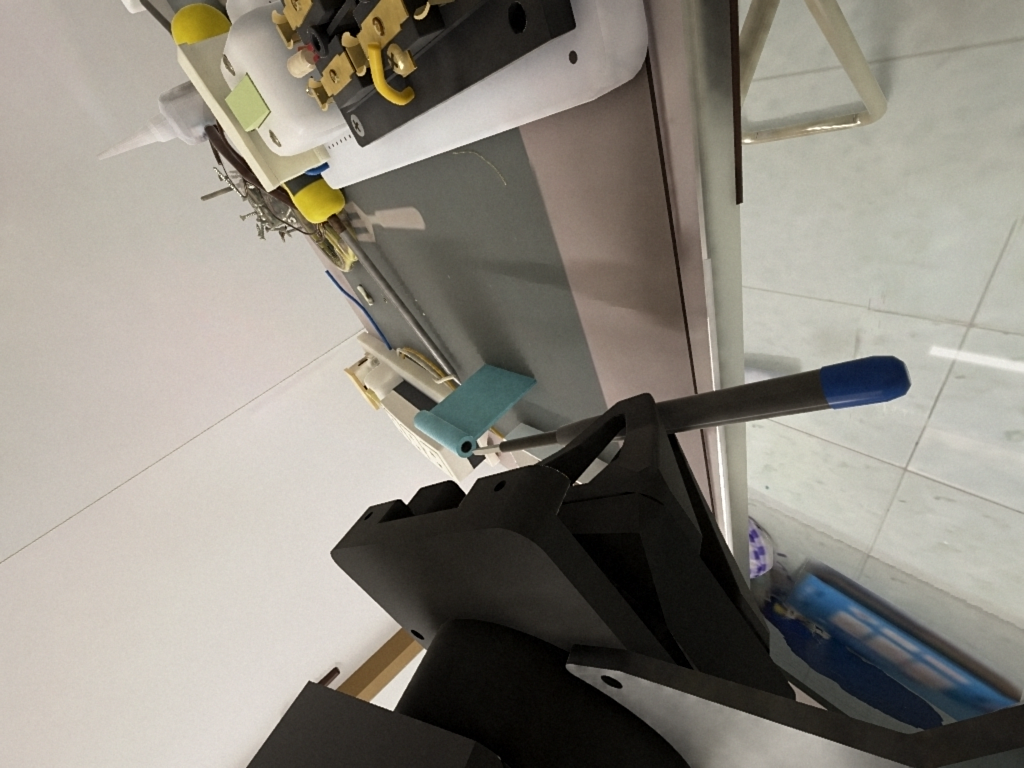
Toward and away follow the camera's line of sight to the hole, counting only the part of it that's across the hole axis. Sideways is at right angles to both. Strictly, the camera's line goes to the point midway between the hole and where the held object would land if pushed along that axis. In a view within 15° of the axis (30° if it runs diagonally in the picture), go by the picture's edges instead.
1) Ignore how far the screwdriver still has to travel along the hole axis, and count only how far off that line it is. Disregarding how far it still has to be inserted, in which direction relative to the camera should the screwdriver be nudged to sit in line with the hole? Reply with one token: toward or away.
toward

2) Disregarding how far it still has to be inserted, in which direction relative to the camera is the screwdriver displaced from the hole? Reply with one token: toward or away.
away

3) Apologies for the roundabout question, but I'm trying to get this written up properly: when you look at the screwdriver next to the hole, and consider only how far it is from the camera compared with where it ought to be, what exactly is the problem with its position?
It's too far from the camera

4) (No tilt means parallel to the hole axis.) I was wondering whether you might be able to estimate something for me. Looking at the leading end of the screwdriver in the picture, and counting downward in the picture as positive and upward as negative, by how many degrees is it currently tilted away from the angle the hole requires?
+22°
